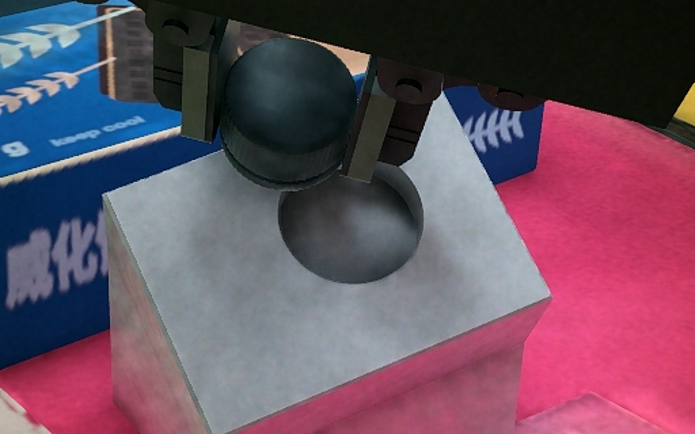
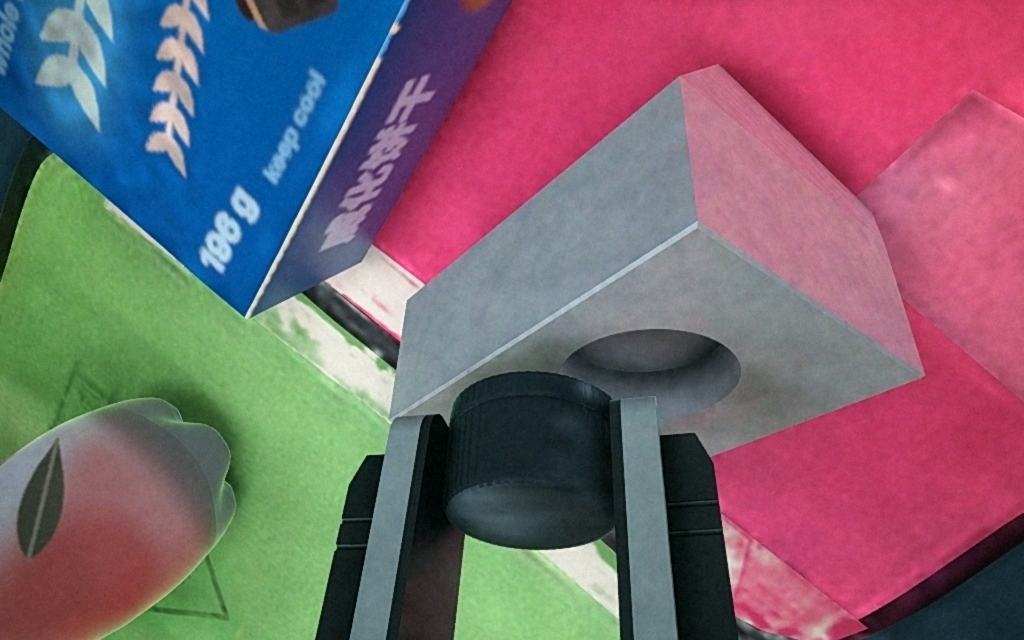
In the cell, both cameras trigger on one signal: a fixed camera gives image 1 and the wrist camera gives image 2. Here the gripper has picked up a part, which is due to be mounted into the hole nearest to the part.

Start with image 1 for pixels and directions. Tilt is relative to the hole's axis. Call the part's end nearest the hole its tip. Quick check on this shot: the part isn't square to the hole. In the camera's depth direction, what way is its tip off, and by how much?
Toward the camera, 3°
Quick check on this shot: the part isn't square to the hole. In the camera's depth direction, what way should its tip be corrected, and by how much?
Away from the camera, 3°
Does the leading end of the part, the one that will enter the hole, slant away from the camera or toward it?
toward
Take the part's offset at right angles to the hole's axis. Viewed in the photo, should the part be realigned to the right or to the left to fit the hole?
Right
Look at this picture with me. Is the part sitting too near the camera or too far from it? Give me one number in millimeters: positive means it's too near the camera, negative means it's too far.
-11 mm
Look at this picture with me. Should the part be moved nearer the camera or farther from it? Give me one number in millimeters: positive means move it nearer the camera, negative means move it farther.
+11 mm
